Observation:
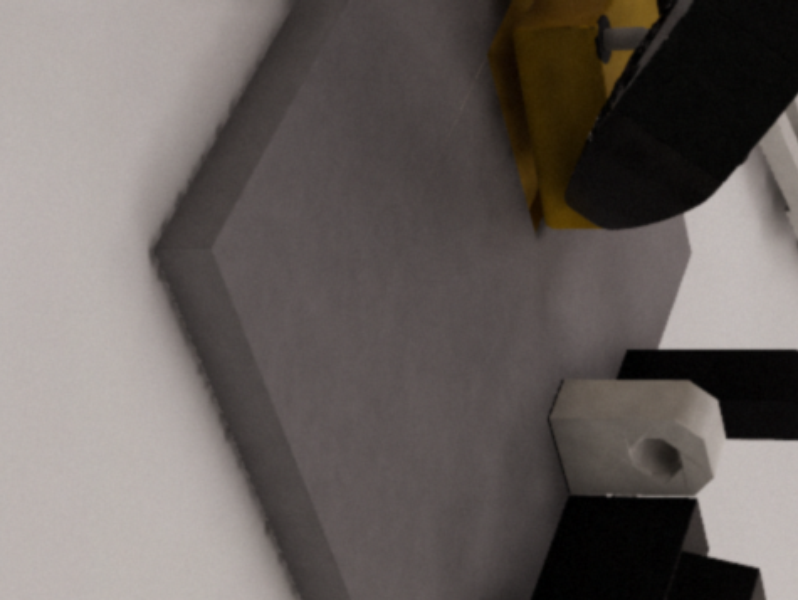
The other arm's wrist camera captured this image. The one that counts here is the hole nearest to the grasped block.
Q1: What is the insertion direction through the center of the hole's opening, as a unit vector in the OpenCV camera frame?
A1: [-0.95, -0.06, 0.30]

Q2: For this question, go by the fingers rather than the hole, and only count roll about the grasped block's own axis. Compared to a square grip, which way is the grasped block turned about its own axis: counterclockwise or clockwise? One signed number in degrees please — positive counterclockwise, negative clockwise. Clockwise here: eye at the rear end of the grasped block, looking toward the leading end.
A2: -9.0

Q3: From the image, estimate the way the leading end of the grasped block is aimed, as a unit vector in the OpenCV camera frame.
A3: [-0.95, -0.06, 0.29]

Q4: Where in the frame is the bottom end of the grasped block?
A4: [557, 88]

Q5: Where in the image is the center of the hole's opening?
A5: [541, 87]

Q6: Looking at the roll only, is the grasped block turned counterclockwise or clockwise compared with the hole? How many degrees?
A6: 10.6° clockwise

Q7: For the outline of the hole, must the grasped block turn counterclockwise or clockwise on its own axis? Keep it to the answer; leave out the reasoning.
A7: Counterclockwise

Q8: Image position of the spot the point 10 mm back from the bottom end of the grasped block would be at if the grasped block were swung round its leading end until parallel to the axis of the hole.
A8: [599, 87]

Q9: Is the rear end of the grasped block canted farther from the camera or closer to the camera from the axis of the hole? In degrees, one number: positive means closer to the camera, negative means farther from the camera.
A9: -0.5

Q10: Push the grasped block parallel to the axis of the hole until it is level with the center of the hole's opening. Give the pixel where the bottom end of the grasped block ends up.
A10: [542, 89]
